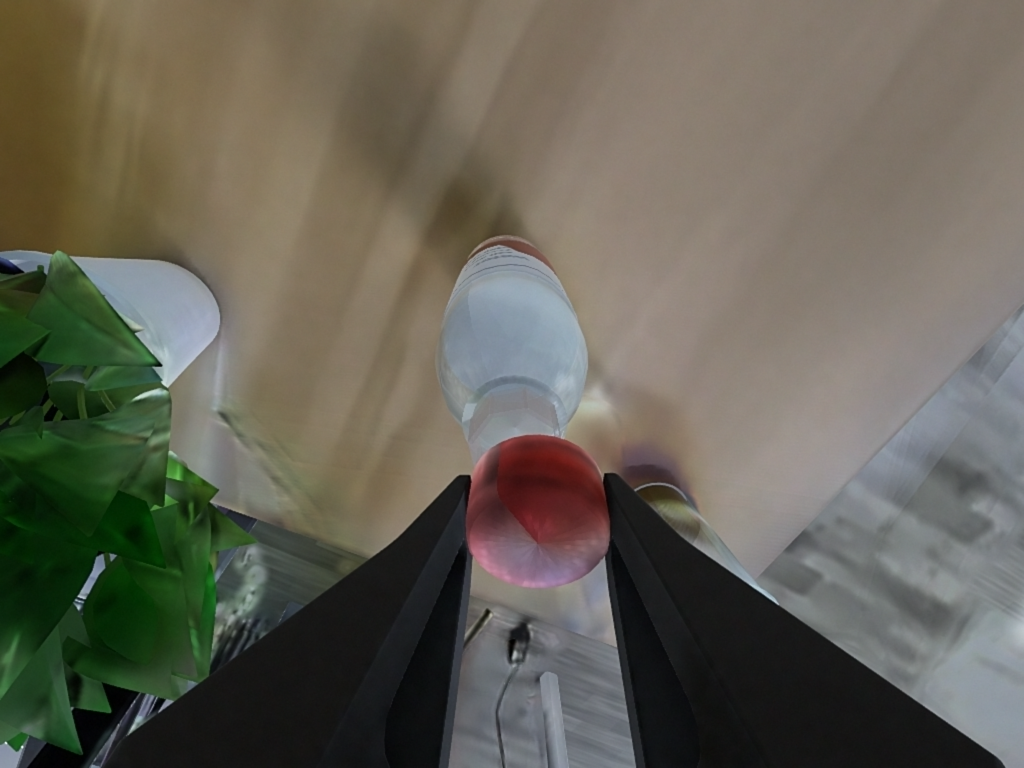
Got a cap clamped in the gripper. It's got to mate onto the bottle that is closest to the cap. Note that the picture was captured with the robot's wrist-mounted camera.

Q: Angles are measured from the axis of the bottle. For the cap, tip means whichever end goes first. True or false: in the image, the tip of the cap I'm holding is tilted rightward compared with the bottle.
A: True
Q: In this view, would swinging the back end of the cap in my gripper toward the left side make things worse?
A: Yes
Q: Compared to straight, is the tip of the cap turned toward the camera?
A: Yes
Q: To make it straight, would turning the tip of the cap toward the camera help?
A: No
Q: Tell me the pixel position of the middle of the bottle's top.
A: (516, 450)
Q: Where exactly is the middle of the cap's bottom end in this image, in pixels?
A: (537, 487)
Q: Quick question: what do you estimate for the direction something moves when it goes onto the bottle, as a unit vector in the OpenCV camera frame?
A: [-0.03, -0.41, 0.91]
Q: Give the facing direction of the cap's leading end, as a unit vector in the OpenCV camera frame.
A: [0.03, -0.51, 0.86]
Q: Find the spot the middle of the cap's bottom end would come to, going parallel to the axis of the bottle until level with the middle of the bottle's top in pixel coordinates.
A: (532, 450)
